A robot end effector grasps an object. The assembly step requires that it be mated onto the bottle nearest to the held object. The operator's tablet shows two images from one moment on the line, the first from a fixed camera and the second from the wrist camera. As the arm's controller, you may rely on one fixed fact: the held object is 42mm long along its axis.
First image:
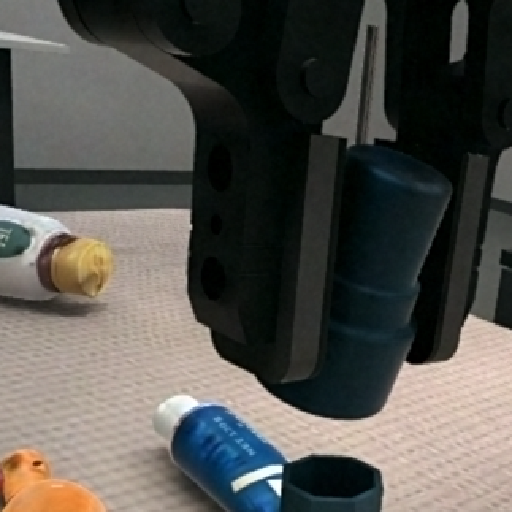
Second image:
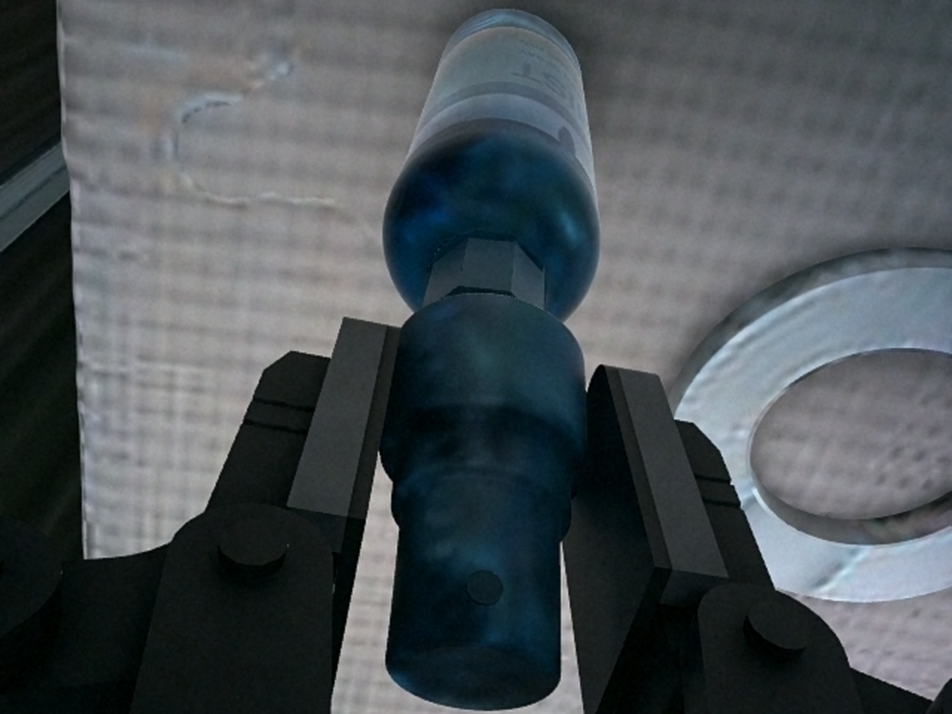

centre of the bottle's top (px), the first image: [333, 476]
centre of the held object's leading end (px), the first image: [319, 382]
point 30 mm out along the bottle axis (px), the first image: [350, 315]
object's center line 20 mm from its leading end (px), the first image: [352, 284]
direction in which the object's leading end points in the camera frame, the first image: [-0.35, 0.82, 0.45]
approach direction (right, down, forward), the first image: [-0.14, 0.93, 0.33]
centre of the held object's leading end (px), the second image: [489, 359]
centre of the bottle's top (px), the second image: [479, 343]
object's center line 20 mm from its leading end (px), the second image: [478, 489]
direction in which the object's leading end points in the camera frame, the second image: [0.07, -0.73, 0.68]
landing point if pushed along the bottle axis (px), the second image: [495, 302]
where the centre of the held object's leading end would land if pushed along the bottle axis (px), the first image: [311, 459]

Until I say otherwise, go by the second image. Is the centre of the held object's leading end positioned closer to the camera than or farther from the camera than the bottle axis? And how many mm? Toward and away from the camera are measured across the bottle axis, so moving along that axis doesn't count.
7.1 mm closer

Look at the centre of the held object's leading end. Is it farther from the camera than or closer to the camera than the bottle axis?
closer

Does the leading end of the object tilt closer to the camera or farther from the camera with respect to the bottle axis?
closer

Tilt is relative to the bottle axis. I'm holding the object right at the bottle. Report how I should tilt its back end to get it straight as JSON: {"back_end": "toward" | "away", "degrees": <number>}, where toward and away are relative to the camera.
{"back_end": "toward", "degrees": 15}

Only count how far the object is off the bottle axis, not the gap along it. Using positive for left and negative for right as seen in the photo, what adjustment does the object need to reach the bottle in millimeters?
+1.6 mm

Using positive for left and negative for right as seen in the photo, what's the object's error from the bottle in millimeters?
-1.6 mm

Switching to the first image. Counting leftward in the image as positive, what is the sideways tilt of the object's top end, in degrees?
-12°

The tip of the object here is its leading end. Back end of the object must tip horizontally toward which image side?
Left

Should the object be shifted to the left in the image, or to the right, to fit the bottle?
It should be shifted to the right.

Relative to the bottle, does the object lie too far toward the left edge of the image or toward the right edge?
It lies too far toward the left edge.
